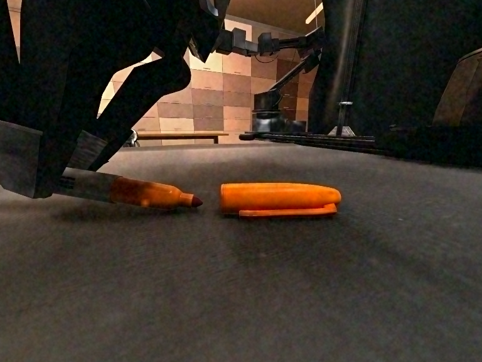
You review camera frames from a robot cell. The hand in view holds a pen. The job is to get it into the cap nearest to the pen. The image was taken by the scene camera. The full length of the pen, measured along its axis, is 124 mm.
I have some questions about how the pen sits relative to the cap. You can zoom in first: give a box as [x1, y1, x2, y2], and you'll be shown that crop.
[140, 160, 250, 270]
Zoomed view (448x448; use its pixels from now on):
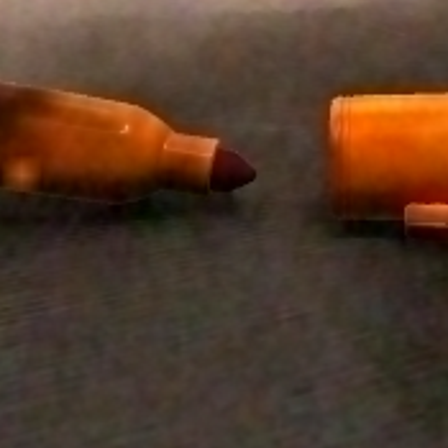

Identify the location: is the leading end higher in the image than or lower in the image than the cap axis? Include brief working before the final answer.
Leading end at (256, 175), cap at (334, 157)
Gap along the axis ≈ 8.9 mm
Pushed straight in, it lands at (336, 174)
Its miss has a component of 17.0 px toward the bottom of the picture
Scale that way ≈ 9.15 px/mm
Offset = 17.0 / 9.15 = 1.9 mm
=> lower

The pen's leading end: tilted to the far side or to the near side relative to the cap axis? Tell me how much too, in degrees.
far side, 5 degrees

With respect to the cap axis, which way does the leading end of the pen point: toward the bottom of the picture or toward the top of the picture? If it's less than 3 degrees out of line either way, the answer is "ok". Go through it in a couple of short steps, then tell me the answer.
Leading end at (256, 175)
20 mm back along its center line: (73, 145)
If it were straight, that would be at (75, 178)
The difference has a component of 32.2 px toward the top of the picture
At about 9.15 px/mm, that's 32.2 / 9.15 = 3.5 mm
Its back end leans asin(3.5 / 20) = 10° that way, so its leading end points toward the bottom of the picture
=> down
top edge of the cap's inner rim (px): (334, 105)
